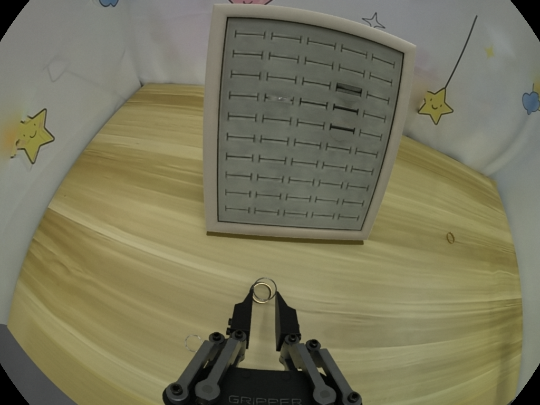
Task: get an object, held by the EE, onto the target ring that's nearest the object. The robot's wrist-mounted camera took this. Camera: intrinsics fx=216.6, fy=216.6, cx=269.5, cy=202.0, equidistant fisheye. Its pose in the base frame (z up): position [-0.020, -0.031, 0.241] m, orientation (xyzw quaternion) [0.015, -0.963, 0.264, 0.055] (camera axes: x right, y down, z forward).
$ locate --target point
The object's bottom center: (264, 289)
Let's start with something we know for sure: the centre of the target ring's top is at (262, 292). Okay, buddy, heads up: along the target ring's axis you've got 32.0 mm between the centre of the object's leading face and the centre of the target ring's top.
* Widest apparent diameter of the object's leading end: 24 px
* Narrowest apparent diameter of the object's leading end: 23 px
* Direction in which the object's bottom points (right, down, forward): [-0.07, 0.30, 0.95]
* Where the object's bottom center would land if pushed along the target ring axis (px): (261, 293)

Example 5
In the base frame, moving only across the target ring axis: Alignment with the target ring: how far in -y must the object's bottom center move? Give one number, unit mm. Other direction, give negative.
0

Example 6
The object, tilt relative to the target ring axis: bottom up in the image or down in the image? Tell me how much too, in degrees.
Hard to tell from this view: somewhere between 57° up and 24° down. I'd look again from closer, or from another side.

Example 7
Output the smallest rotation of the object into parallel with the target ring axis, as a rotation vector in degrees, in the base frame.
[13, -2, 0]

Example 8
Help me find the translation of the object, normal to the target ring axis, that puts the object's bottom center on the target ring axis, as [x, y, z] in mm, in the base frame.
[-0.3, -0.3, 0.0]

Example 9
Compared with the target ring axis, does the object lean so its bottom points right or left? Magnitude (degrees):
Unclear from this view: somewhere between 30° left and 50° right. A closer look or another angle would help.

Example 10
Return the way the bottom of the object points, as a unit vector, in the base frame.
[-0.04, -0.23, -0.97]
